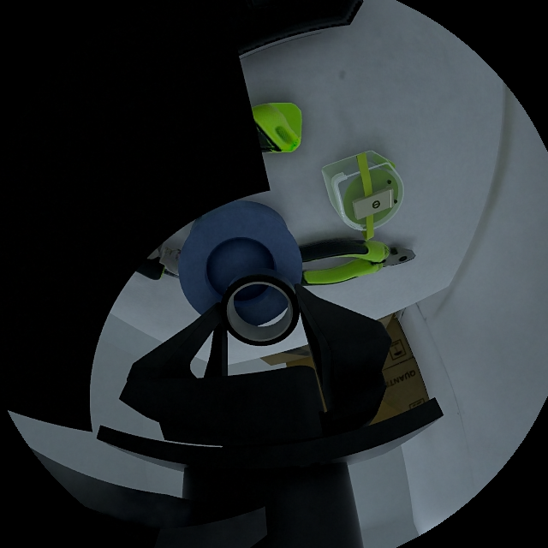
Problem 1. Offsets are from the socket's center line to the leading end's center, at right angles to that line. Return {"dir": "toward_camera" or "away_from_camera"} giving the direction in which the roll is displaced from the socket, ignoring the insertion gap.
{"dir": "away_from_camera"}
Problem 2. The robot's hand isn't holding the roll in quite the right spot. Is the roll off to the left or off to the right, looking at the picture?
It's off to the right.
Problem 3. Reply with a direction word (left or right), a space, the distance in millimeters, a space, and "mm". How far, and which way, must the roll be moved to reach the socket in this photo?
left 10.2 mm
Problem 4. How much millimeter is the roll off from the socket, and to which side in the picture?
10.2 mm to the right
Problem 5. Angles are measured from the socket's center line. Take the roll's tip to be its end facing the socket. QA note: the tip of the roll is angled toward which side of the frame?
Right
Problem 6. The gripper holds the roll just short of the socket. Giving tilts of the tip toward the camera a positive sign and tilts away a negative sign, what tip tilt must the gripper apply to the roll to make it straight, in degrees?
+4°
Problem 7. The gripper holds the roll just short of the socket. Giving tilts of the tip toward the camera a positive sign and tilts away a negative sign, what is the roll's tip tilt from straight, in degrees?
-4°
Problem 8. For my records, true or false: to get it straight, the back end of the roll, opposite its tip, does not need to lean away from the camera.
False
